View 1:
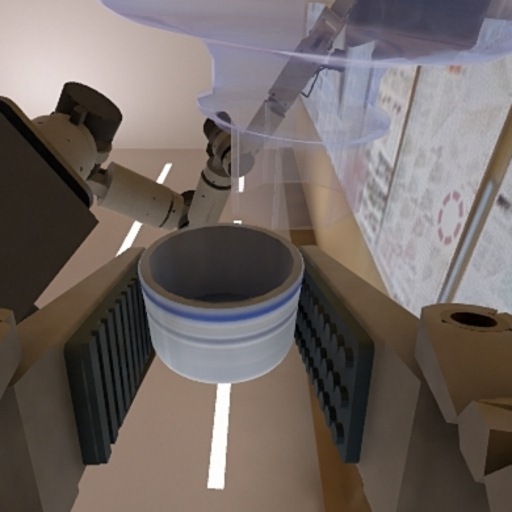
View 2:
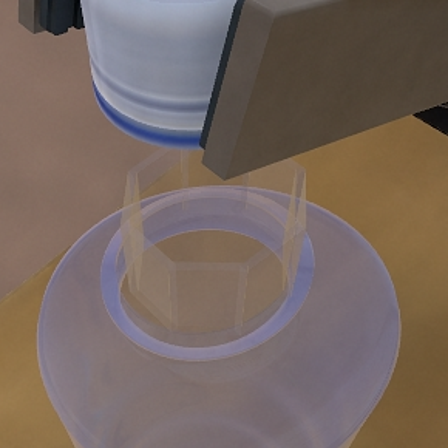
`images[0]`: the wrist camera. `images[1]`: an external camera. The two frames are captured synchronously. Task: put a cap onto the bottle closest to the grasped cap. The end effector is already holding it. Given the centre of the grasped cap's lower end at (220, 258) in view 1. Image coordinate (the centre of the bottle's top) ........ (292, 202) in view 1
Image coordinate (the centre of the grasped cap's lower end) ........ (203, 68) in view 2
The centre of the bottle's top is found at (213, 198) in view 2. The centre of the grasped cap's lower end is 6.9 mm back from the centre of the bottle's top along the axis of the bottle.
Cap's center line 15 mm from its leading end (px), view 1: (222, 315)
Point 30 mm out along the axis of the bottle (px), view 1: (282, 311)
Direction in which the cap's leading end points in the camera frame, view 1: [-0.02, -0.78, -0.63]
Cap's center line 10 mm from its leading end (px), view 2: (202, 9)
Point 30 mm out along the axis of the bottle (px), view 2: (219, 13)
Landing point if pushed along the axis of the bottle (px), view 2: (202, 104)
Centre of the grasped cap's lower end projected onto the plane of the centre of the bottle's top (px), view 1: (220, 227)

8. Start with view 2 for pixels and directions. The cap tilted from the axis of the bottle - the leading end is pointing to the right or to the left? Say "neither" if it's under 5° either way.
neither

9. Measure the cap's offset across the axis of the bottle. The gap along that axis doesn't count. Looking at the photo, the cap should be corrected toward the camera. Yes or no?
Yes

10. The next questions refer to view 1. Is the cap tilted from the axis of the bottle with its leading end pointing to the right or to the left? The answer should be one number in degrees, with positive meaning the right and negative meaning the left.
0

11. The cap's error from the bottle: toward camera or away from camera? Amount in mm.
Toward camera, 13.2 mm.

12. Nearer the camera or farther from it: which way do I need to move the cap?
Farther from it.
